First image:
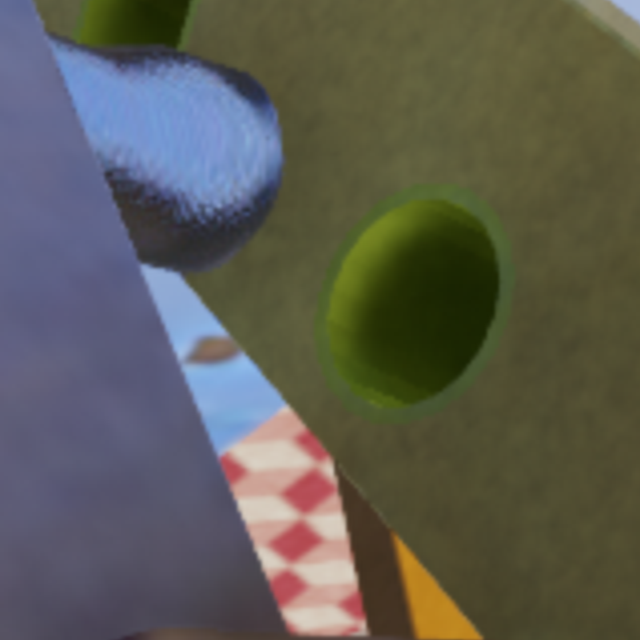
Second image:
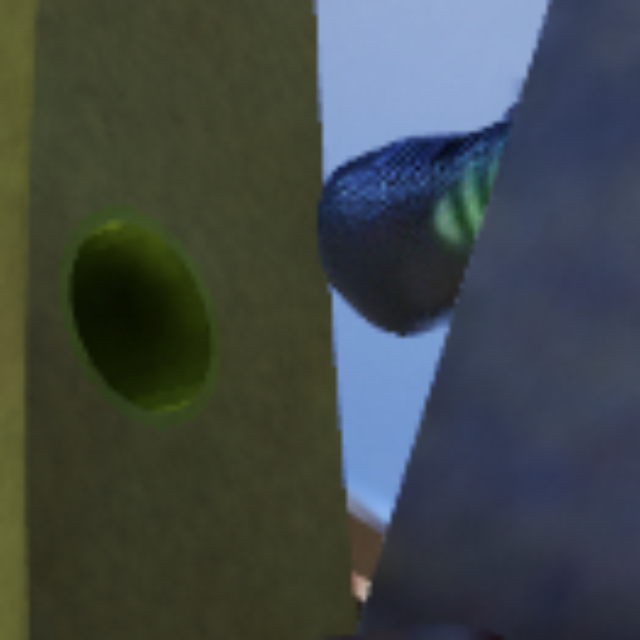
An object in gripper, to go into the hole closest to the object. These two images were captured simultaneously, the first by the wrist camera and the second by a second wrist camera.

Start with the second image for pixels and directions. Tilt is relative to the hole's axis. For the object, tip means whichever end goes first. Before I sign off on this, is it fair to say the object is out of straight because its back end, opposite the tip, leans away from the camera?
No
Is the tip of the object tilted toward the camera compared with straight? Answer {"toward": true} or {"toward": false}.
{"toward": false}
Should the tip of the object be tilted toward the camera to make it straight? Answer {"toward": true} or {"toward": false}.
{"toward": true}
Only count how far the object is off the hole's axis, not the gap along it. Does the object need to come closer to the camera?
Yes.
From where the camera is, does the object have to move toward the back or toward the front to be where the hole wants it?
front
